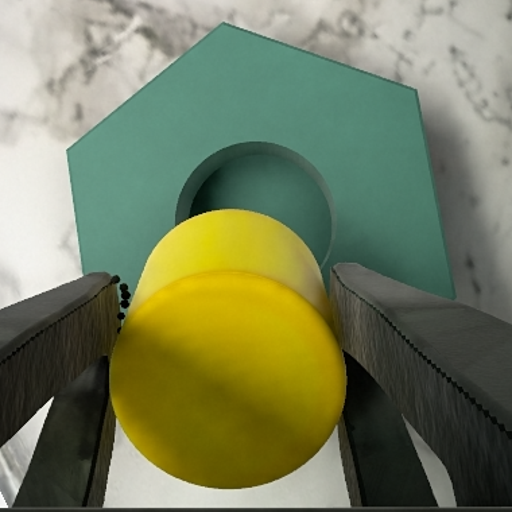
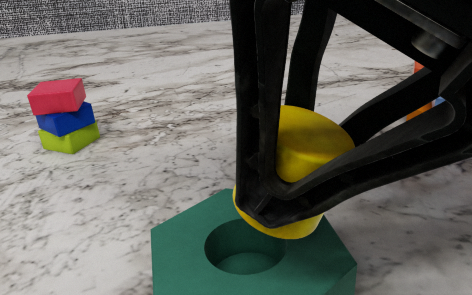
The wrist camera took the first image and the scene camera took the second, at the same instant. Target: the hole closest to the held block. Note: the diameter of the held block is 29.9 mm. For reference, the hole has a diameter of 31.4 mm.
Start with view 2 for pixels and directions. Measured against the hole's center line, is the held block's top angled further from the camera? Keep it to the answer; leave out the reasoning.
no
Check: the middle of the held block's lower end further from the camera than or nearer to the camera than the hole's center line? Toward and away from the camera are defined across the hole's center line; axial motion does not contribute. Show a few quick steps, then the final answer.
Bottom at (274, 206), hole at (245, 243)
Gap along the axis ≈ 22.7 mm
Pushed straight in, it lands at (276, 258)
Its miss has a component of 15.5 px nearer to the camera
Scale that way ≈ 1.87 px/mm
Offset = 15.5 / 1.87 = 8.3 mm
So: nearer
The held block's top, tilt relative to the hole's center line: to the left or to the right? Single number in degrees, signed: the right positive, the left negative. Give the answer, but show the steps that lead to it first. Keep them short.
Bottom at (274, 206)
30 mm back along its center line: (307, 132)
If it were straight, that would be at (272, 124)
The difference has a component of 33.3 px to the right
At about 3.39 px/mm, that's 33.3 / 3.39 = 9.8 mm
Its top leans asin(9.8 / 30) = 19° that way, so its bottom points to the left
So: 19
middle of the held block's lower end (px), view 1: (231, 295)
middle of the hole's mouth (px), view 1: (255, 221)
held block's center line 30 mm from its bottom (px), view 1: (227, 384)
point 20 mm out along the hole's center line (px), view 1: (248, 214)
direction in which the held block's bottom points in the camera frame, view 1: [0.02, -0.24, 0.97]
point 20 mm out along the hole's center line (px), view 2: (242, 200)
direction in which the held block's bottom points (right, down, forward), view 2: [-0.26, 0.80, 0.53]
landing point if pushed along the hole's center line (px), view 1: (241, 291)
